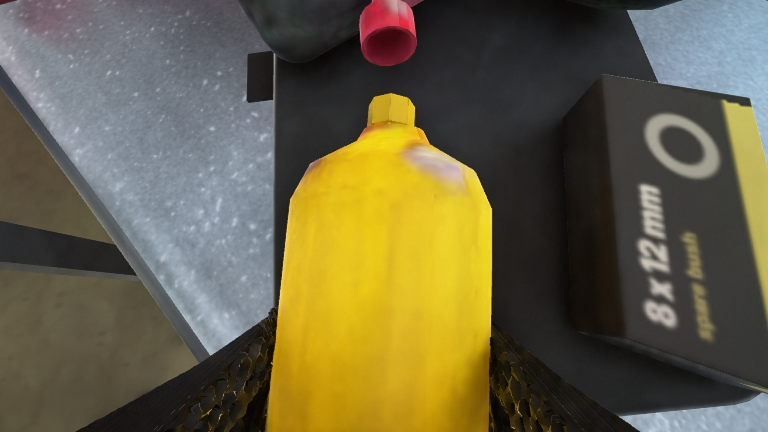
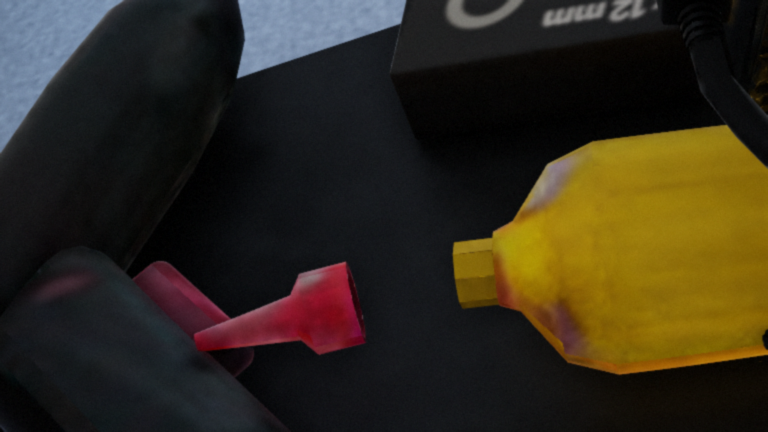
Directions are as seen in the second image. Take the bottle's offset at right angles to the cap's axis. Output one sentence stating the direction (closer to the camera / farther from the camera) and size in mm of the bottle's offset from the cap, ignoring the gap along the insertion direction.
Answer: The bottle is 1.8 mm closer to the camera.
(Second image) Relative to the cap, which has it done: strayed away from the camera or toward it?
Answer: toward
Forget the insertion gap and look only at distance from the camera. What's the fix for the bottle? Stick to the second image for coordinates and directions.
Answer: Move it away from the camera.
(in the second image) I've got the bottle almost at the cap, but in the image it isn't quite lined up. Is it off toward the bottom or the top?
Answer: top
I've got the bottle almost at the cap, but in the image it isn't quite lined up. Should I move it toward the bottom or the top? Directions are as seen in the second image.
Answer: bottom
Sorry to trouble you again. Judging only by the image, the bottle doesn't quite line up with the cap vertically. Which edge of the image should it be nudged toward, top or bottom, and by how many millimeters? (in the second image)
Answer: Bottom, 0.8 mm
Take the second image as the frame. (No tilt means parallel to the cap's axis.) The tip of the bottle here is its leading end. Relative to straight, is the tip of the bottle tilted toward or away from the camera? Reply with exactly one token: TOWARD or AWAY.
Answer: AWAY
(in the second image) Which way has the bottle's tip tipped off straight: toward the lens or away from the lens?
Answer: Away from the lens, by 5°.
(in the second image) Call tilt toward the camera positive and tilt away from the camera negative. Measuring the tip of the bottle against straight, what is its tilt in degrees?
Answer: -5°
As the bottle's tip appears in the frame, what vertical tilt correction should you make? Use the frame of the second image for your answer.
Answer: Tip tilted down
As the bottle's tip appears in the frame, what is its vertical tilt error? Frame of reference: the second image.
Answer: Tip tilted up
